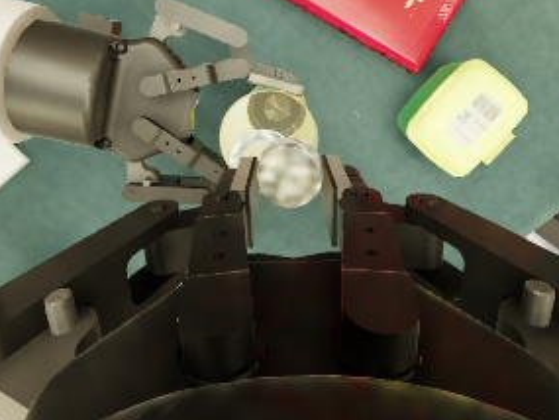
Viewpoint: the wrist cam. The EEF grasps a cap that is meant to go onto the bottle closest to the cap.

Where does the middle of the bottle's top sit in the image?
(261, 168)
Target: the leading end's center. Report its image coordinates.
(289, 168)
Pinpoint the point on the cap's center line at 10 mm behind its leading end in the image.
(289, 175)
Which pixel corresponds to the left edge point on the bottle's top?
(234, 165)
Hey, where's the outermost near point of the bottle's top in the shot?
(263, 141)
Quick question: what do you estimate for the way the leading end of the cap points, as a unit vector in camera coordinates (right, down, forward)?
[0.02, -0.19, 0.98]
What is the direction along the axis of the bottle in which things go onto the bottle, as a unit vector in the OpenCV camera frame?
[0.02, -0.22, 0.98]
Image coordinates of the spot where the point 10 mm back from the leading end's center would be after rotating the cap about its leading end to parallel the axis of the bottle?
(289, 175)
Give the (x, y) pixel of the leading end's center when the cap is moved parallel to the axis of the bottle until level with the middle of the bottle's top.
(289, 163)
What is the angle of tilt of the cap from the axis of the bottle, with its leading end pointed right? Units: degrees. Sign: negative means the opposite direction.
0
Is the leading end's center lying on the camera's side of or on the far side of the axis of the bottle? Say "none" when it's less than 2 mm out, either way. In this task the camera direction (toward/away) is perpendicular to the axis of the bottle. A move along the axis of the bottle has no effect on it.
camera's side
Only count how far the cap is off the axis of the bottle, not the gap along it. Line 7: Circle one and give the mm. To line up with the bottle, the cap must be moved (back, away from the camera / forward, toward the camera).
Back, away from the camera, 4 mm
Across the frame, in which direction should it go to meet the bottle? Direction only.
left
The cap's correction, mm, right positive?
-13 mm
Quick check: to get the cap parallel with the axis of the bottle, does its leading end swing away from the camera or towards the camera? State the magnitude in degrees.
towards, 2°
